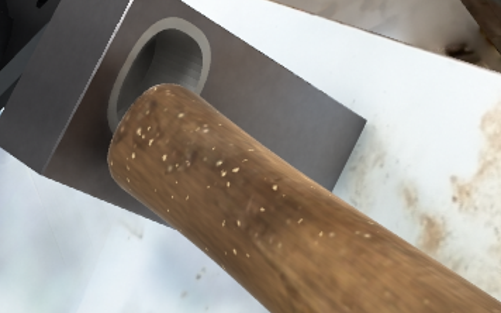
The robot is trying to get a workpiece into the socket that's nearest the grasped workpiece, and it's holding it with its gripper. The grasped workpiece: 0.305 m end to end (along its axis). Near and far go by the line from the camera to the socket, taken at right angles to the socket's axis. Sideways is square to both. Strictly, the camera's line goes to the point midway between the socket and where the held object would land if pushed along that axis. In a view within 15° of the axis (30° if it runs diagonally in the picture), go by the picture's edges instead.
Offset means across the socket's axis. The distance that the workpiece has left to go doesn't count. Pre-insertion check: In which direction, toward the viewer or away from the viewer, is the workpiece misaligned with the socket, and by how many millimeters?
Toward the viewer, 2.7 mm
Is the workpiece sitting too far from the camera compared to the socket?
No
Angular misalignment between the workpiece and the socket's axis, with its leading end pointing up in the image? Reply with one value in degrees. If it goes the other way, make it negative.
5.5
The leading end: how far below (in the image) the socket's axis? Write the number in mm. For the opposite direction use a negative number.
12.9
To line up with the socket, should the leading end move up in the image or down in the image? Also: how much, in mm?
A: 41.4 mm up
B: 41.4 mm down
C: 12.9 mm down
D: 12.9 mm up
D
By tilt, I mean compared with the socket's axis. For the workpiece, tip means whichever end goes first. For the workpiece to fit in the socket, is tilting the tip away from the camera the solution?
No
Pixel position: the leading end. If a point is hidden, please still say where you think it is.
(146,131)
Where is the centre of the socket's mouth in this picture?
(160,84)
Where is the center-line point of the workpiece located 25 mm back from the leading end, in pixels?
(193,167)
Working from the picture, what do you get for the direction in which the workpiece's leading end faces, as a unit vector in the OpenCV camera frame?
[-0.51, -0.29, 0.81]
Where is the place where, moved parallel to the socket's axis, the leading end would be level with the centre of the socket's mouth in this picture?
(132,123)
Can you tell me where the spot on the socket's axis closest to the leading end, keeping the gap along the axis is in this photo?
(174,91)
